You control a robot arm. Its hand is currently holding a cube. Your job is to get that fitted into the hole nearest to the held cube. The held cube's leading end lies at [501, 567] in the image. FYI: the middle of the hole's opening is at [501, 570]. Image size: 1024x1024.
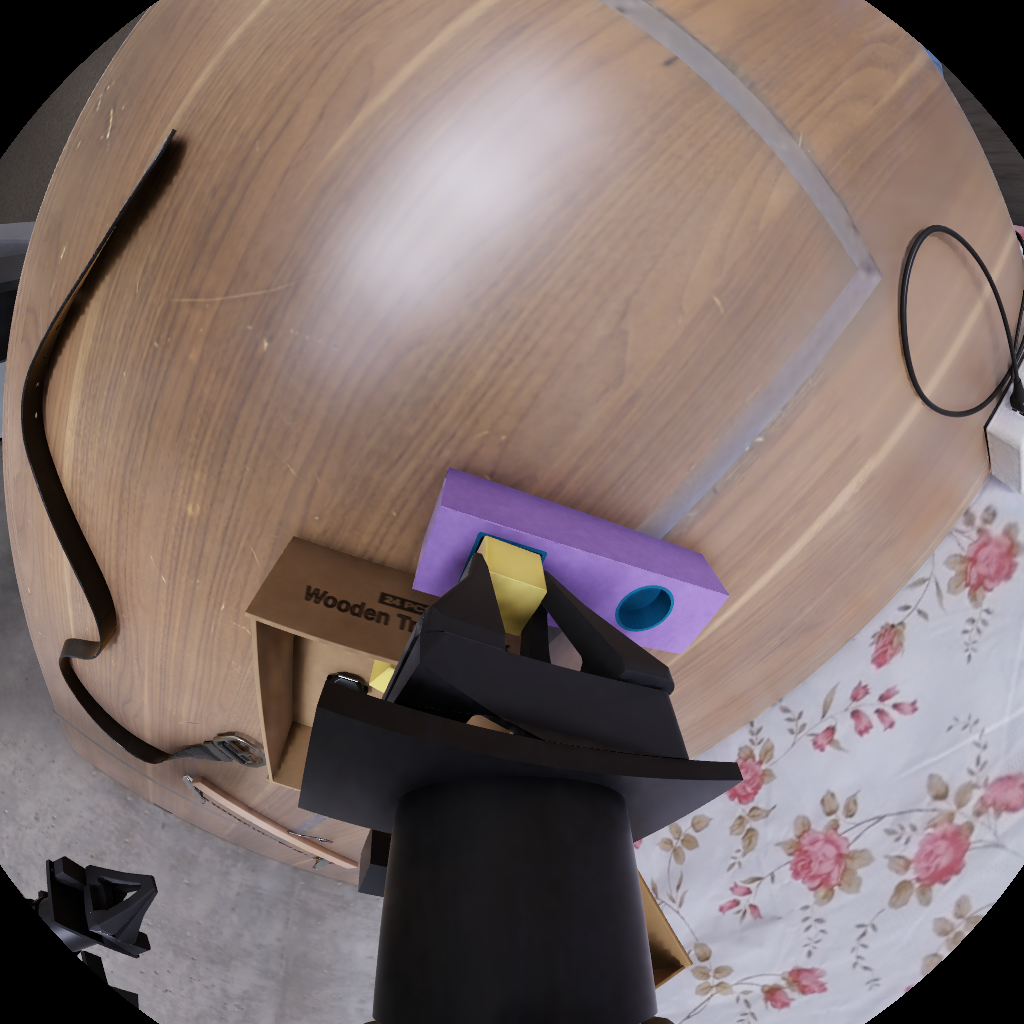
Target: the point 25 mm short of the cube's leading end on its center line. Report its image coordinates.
[503, 605]
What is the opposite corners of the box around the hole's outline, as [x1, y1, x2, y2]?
[461, 535, 543, 600]
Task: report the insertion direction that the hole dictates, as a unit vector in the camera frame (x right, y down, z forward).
[-0.04, -0.49, 0.87]
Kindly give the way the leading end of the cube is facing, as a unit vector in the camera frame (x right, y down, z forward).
[-0.06, -0.47, 0.88]
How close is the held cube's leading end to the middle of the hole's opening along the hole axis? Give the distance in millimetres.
3.6 mm
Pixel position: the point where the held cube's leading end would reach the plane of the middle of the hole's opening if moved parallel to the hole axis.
[500, 562]
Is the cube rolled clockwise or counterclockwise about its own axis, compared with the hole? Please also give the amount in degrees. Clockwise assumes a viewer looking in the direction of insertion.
Clockwise, 4°
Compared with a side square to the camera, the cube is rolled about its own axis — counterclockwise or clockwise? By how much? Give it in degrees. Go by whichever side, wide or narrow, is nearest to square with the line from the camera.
Clockwise, 27°
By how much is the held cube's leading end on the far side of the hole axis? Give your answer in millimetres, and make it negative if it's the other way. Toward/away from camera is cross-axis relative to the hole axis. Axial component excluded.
-4.0
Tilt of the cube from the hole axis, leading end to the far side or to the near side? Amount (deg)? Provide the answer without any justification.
Far side, 1°
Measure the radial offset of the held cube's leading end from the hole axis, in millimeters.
4.0 mm
